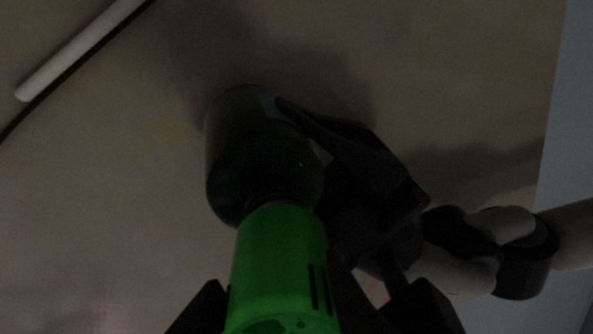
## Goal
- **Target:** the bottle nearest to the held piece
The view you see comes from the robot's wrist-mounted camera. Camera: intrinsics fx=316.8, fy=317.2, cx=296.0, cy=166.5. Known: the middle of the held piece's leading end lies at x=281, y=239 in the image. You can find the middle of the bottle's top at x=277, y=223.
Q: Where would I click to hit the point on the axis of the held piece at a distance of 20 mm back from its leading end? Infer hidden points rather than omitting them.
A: x=282, y=279
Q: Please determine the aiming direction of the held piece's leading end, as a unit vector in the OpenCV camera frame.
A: [-0.06, -0.50, 0.87]
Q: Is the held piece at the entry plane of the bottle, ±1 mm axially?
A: No
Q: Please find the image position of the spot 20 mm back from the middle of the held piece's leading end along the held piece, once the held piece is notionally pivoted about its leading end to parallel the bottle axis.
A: x=292, y=280
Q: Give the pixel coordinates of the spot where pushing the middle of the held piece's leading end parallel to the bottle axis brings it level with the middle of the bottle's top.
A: x=276, y=221
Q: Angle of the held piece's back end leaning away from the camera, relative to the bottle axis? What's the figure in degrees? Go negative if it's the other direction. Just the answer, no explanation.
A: -6
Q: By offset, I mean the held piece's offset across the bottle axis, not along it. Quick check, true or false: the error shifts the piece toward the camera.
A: True
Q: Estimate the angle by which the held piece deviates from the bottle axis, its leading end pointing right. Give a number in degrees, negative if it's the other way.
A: 10
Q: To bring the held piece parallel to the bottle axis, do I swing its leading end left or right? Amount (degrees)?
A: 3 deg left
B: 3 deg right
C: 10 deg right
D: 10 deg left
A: D
